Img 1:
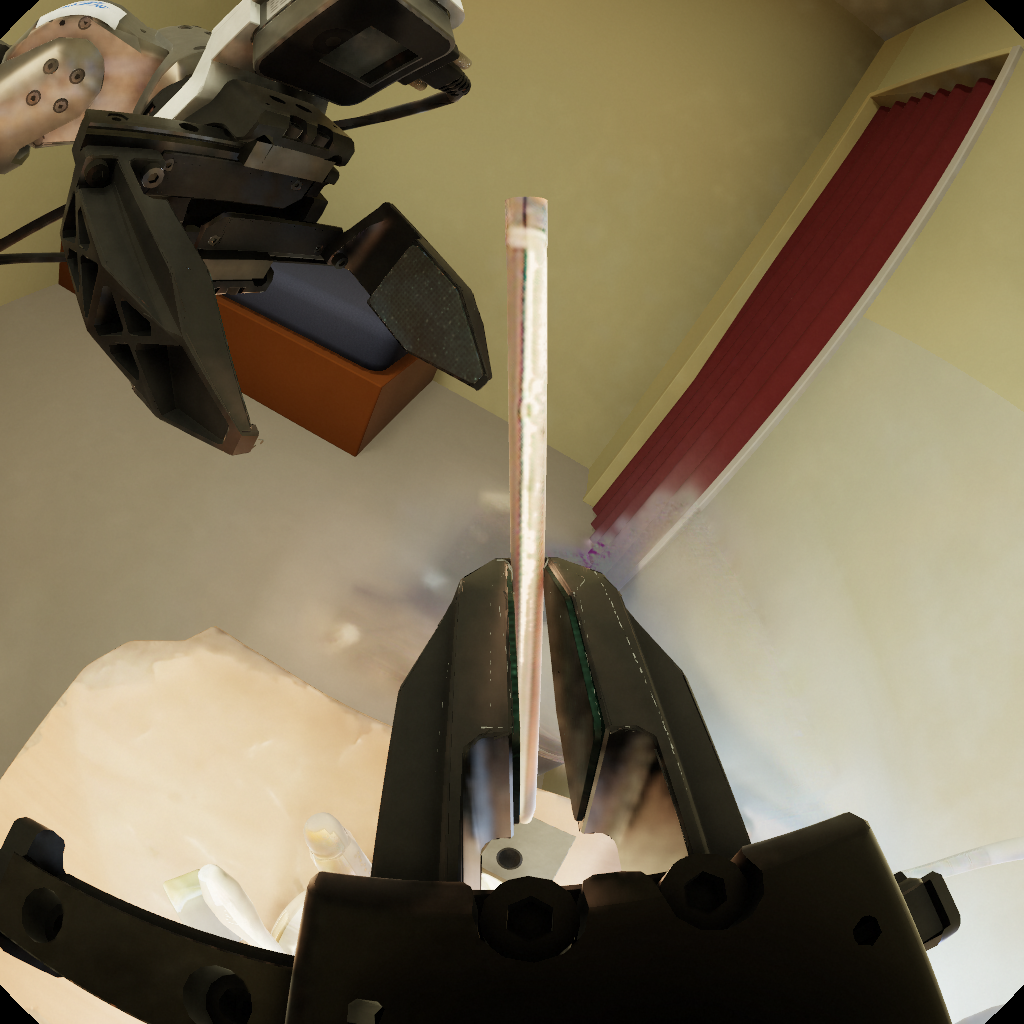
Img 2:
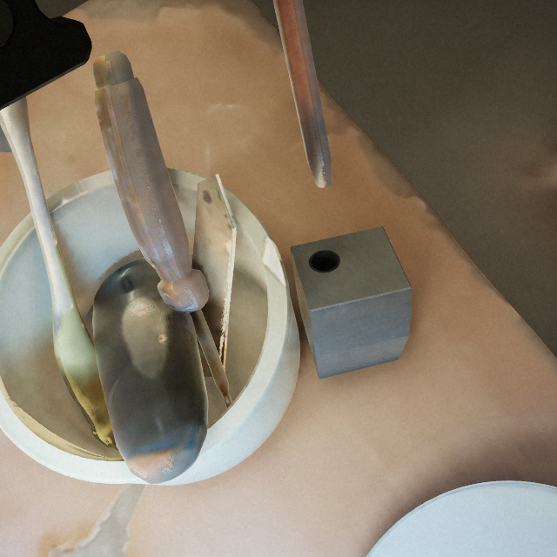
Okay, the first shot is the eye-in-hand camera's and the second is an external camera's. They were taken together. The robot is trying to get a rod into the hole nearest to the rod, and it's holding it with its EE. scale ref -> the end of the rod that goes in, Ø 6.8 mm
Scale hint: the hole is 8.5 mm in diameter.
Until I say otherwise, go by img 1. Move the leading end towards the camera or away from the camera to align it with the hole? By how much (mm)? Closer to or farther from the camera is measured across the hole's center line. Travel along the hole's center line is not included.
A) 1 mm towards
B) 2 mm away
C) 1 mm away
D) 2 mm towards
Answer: D
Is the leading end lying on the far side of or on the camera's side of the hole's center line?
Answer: Far side
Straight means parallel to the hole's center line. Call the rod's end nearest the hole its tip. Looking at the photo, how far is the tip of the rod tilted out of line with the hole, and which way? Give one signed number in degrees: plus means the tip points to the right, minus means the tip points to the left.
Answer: 9°
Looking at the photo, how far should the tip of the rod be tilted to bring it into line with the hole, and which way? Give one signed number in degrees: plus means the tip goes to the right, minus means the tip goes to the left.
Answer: -9°
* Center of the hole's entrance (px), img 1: [509, 858]
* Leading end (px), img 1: [524, 818]
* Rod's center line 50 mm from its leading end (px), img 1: [526, 730]
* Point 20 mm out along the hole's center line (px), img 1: [517, 837]
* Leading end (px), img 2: [324, 183]
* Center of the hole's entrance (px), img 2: [324, 261]
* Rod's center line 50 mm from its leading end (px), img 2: [289, 9]
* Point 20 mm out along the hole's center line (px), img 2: [320, 215]
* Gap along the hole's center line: 32 mm
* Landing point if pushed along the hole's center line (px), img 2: [330, 258]
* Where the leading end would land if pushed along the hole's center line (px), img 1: [510, 854]
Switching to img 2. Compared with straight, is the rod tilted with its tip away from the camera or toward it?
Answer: It's tilted with its tip toward the camera.
